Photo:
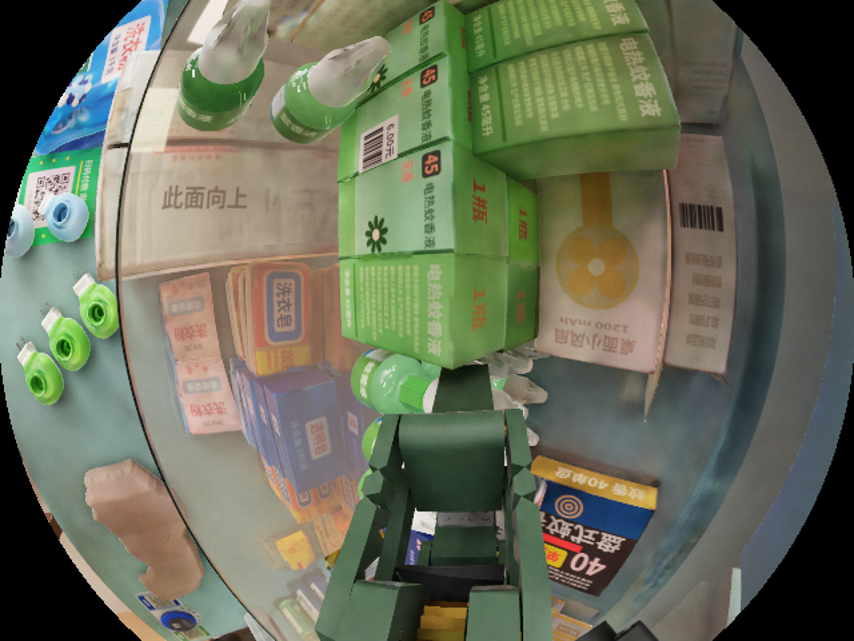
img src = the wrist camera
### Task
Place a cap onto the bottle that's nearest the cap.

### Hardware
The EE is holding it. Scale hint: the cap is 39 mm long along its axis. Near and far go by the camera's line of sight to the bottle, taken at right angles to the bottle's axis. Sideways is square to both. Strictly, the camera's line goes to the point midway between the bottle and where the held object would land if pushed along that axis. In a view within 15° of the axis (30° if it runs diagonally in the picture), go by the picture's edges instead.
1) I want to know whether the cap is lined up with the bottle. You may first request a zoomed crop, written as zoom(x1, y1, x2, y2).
zoom(370, 310, 510, 450)
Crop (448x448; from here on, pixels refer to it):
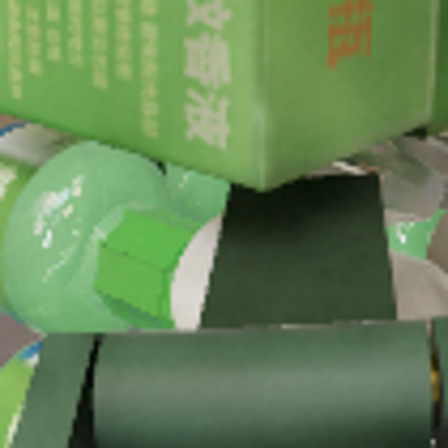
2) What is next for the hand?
Tilt the cap's tail end 8° up in the image and 8° away from the camera, pivoting on its leading end. Move the cap 3.9 mm down in the image. Then slide it straight on.
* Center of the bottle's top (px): (199, 287)
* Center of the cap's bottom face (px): (234, 277)
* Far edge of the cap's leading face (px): (282, 297)
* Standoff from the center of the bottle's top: 6.4 mm
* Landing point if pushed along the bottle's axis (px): (207, 266)
